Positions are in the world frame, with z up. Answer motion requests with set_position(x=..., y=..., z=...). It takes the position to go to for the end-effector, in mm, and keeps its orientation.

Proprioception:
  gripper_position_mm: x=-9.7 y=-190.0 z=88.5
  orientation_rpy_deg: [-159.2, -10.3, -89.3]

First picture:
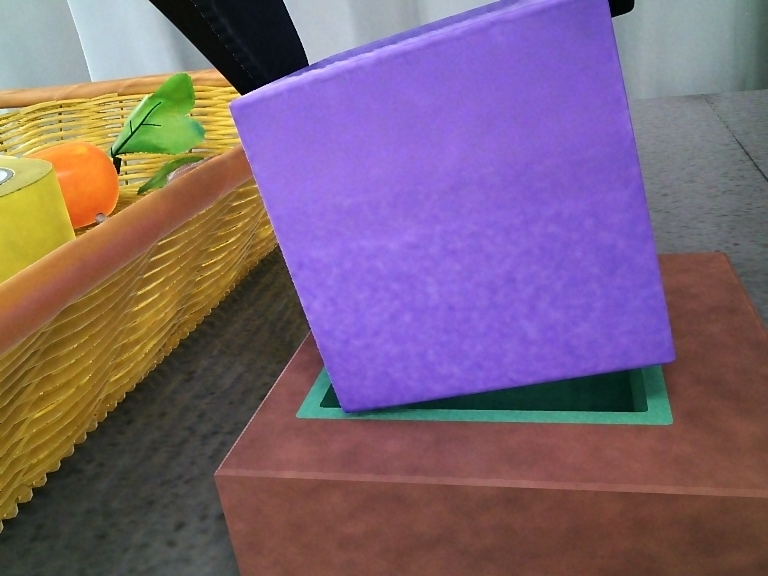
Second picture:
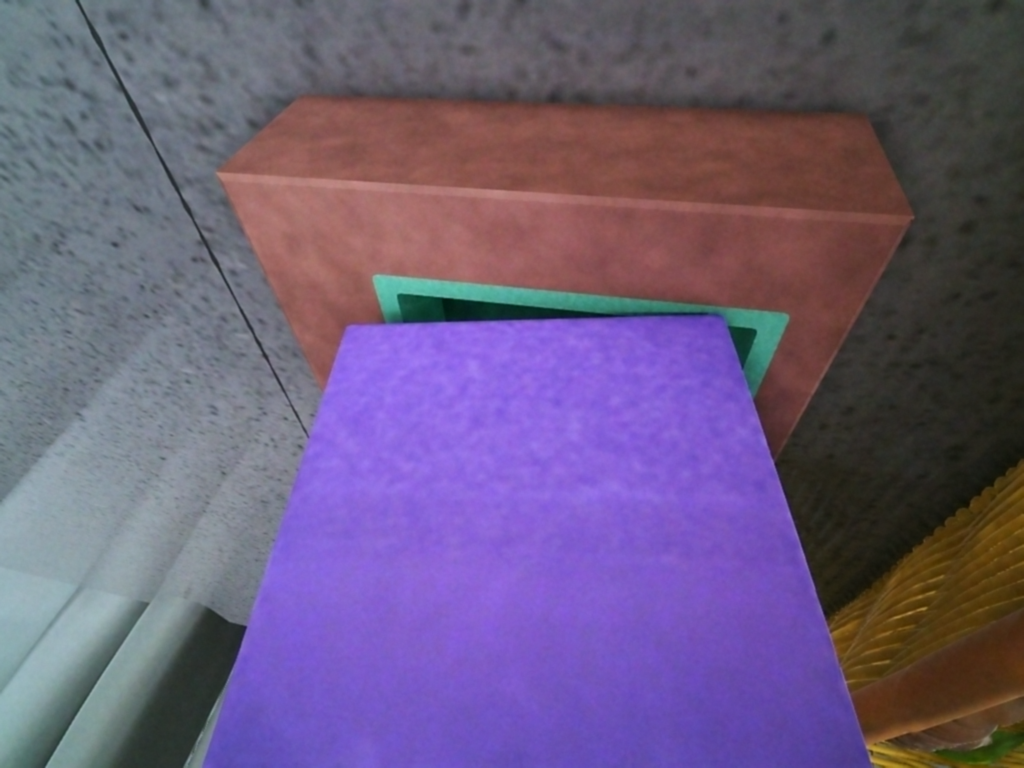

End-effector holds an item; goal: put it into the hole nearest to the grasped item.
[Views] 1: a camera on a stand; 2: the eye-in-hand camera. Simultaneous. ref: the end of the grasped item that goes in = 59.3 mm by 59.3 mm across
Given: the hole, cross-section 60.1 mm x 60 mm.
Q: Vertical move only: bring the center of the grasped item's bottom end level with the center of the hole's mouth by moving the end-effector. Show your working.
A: Now at x=-9.7 y=-190.0 z=88.5
Move by x=0.0 y=0.0 z=-5.3
x: -9.7 + 0.0 = -9.7
y: -190.0 + 0.0 = -190.0
z: 88.5 - 5.3 = 83.2
Answer: set_position(x=-9.7, y=-190.0, z=83.2)
